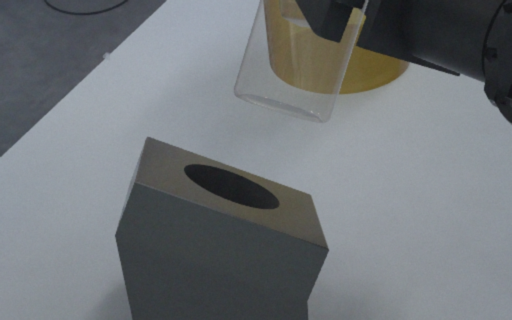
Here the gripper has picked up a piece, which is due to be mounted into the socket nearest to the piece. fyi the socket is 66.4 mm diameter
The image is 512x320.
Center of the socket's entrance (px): (232, 186)
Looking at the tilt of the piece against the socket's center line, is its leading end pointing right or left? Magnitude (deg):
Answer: Right, 5°
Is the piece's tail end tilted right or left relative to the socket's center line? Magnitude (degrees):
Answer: Left, 5°
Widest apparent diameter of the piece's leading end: 99 px
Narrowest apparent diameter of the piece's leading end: 9 px
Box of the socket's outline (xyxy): [184, 164, 279, 209]
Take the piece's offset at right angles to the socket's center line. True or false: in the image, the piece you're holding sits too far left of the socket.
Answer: False
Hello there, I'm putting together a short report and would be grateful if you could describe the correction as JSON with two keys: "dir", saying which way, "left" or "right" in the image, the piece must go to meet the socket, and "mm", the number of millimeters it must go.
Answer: {"dir": "left", "mm": 10.8}
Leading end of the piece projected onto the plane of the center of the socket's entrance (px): (248, 188)
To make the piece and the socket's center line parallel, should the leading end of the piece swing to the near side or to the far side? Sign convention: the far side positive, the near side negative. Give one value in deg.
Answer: 5
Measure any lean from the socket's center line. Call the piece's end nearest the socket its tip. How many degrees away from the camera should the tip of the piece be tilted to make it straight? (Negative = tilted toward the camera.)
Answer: 5°
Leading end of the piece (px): (280, 108)
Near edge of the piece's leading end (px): (278, 113)
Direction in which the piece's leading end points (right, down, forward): [-0.29, 0.95, 0.15]
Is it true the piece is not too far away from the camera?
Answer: No
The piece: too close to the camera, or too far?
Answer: Too far
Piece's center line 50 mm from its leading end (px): (303, 34)
